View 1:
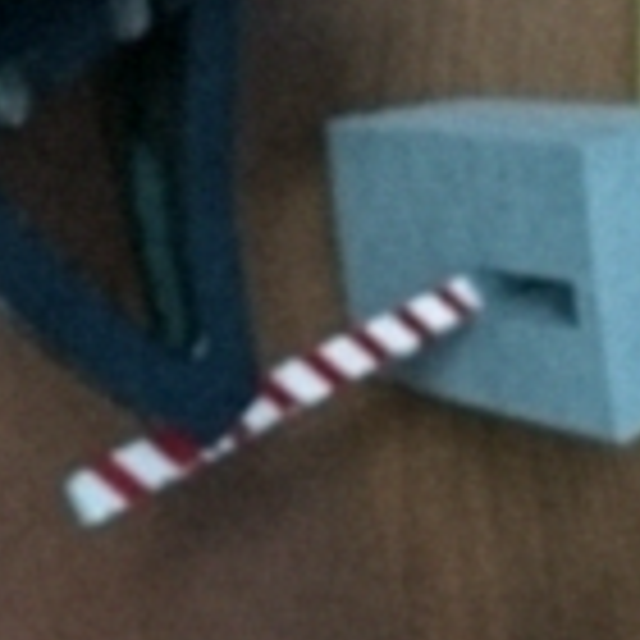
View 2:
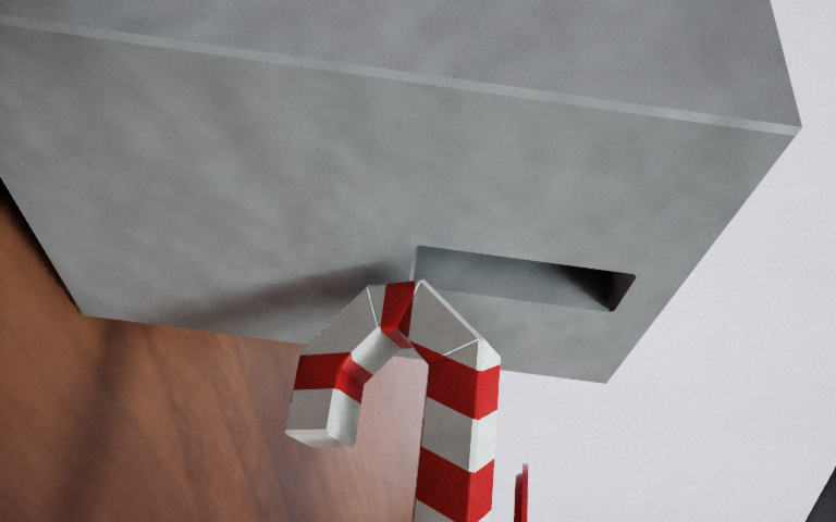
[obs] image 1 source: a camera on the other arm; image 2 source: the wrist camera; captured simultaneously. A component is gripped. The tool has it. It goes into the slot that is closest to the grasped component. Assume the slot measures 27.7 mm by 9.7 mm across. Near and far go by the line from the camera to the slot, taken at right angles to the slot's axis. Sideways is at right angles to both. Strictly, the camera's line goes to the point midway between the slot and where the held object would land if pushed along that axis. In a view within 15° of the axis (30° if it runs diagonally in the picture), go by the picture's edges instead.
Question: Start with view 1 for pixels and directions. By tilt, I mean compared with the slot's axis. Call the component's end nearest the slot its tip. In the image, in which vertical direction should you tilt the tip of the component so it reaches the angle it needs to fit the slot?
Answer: Down
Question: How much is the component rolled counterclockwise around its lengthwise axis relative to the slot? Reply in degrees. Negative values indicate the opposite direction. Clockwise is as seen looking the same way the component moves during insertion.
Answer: 29.2
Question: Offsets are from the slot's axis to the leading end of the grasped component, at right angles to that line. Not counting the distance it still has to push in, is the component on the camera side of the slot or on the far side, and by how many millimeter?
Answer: On the far side, 13.8 mm.
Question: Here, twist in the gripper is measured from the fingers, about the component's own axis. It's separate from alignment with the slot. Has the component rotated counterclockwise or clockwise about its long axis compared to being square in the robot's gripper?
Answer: counterclockwise
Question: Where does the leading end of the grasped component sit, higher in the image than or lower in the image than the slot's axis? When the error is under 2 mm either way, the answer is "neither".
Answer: higher
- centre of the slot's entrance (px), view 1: (525, 297)
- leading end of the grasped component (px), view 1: (468, 298)
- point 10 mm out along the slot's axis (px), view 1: (492, 310)
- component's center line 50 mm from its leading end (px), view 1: (285, 396)
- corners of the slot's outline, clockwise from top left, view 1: (476, 265), (573, 282), (579, 331), (482, 311)
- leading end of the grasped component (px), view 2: (405, 291)
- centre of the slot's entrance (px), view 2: (518, 280)
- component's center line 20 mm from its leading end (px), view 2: (385, 448)
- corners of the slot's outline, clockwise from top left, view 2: (414, 244), (638, 274), (613, 312), (408, 285)
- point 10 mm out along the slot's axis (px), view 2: (516, 350)
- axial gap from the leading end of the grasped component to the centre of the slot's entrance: 3.1 mm
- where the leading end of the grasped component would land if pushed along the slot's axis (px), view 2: (407, 271)
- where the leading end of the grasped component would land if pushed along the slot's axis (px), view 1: (478, 295)
